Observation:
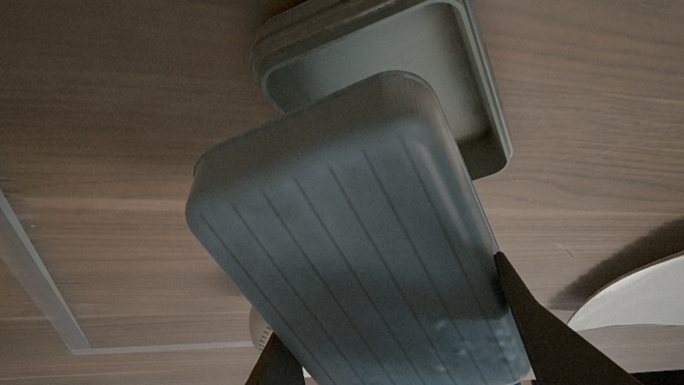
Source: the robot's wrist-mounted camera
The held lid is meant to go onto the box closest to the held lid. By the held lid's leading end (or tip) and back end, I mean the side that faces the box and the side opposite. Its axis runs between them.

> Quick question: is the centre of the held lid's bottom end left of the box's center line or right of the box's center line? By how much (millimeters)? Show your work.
Leading end at (375, 255), box at (402, 130)
Gap along the axis ≈ 56.9 mm
Pushed straight on, it lands at (354, 124)
Its miss has a component of 46.3 px left
Scale that way ≈ 2.51 px/mm
Offset = 46.3 / 2.51 = 18.4 mm
=> Left, 18.4 mm
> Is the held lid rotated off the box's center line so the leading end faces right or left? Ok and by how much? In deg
Right, 4°
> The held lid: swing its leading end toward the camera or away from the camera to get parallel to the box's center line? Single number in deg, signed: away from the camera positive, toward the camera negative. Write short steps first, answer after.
If it were straight, the held lid would be seen about 66° from end-on
It's seen about 42° from end-on
Its back end leans 66 - 42 = 24° toward the camera, so its leading end points away from the camera
=> -24
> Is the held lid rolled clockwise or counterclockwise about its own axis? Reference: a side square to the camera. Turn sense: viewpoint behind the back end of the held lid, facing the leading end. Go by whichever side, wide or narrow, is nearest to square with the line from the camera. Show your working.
Across its leading end, its midline runs from (276, 288) to (486, 217)
Square to the camera, that would run from (261, 258) to (491, 252)
So it's rolled about 22° counterclockwise
=> Counterclockwise
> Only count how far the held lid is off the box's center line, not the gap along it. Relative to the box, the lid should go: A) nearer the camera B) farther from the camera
B
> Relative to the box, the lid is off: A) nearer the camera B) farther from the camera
A
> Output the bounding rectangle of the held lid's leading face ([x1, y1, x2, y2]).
[177, 53, 532, 380]
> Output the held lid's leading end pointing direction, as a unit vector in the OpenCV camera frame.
[0.03, -0.60, 0.80]
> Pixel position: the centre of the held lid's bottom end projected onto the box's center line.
(429, 257)
